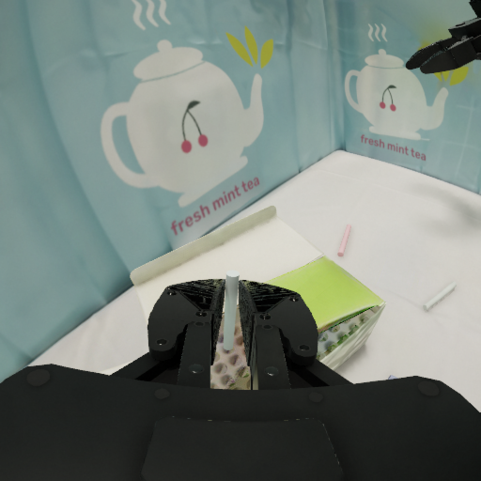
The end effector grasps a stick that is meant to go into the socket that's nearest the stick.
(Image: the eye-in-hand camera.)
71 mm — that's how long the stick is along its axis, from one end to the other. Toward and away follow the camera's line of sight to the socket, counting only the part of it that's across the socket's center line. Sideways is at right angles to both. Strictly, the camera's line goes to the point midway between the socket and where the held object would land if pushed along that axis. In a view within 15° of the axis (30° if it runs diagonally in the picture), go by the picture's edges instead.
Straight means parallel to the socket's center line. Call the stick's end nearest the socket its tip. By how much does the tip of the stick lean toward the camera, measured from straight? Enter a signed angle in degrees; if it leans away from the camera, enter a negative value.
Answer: 10°
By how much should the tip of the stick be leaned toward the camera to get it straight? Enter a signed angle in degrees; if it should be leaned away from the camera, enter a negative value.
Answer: -10°
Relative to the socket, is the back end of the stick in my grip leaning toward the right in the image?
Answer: Yes
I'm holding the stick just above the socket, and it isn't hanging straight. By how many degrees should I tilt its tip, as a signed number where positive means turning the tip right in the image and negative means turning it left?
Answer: 18°
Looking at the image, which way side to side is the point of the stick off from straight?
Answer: Left
